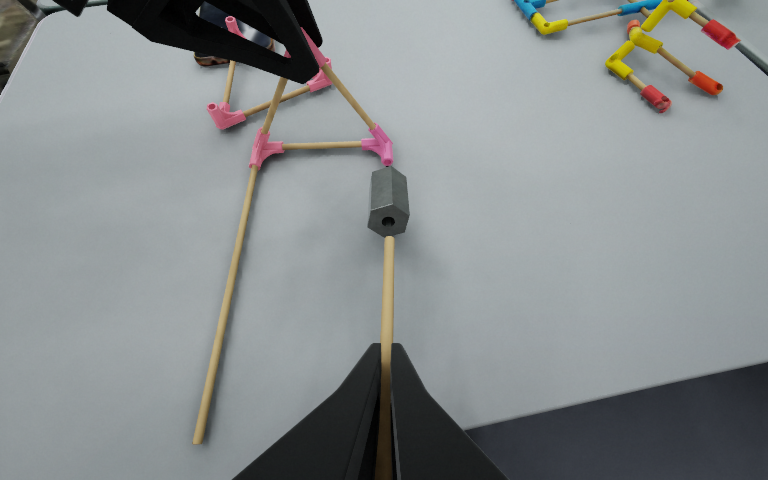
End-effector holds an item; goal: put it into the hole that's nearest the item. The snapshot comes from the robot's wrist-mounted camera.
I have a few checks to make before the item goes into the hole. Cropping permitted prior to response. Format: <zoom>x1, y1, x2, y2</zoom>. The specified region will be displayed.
<zoom>330, 160, 450, 280</zoom>
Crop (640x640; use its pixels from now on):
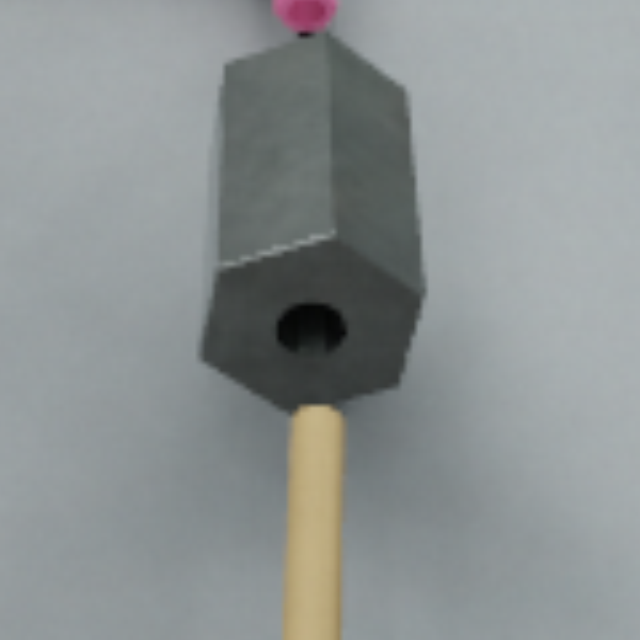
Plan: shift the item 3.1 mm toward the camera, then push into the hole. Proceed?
No. That move goes the wrong way. Move the item 3.1 mm away from the camera. Then guide it straight in.
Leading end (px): [318, 422]
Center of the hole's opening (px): [311, 329]
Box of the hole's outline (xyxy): [275, 302, 346, 356]
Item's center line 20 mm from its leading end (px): [313, 590]
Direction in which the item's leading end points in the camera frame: [0.03, -0.68, 0.73]
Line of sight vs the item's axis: 43 deg
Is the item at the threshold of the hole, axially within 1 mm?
No
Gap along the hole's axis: 16.5 mm
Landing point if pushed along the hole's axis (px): [315, 304]
